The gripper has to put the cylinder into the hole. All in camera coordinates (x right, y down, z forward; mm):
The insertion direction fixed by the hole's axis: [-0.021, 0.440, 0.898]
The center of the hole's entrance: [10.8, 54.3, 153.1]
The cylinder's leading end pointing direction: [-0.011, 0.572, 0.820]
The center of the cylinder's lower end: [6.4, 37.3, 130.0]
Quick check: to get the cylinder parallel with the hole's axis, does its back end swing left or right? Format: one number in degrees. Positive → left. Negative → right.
-1

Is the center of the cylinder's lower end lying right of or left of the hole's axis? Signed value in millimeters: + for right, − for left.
-5.0

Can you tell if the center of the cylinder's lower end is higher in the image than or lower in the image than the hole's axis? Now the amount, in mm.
higher, 5.1 mm

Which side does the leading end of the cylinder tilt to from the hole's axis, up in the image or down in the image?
down
